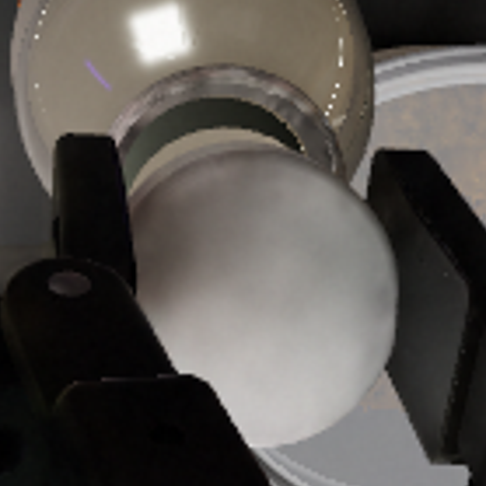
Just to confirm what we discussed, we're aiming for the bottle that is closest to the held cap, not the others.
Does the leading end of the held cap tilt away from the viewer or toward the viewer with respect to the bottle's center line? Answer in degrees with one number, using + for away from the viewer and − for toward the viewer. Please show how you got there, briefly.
If it were straight, the held cap would be seen about 29° from end-on
It's seen about 14° from end-on
Its tail end leans 29 - 14 = 15° toward the viewer, so its leading end points away from the viewer
=> 15
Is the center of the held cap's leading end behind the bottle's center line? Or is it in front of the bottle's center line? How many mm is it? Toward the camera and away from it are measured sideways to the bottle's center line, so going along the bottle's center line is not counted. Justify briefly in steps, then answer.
Leading end at (241, 285), bottle at (223, 196)
Gap along the axis ≈ 24.3 mm
Pushed straight on, it lands at (221, 201)
Its miss has a component of 4.8 px away from the viewer
Scale that way ≈ 6.56 px/mm
Offset = 4.8 / 6.56 = 0.7 mm
=> Behind, 0.7 mm
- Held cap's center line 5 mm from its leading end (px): (247, 294)
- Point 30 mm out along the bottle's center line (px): (248, 302)
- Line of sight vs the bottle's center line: 25°
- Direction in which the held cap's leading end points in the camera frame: [0.03, -0.10, 0.99]
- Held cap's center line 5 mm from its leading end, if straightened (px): (246, 305)
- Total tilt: 16°
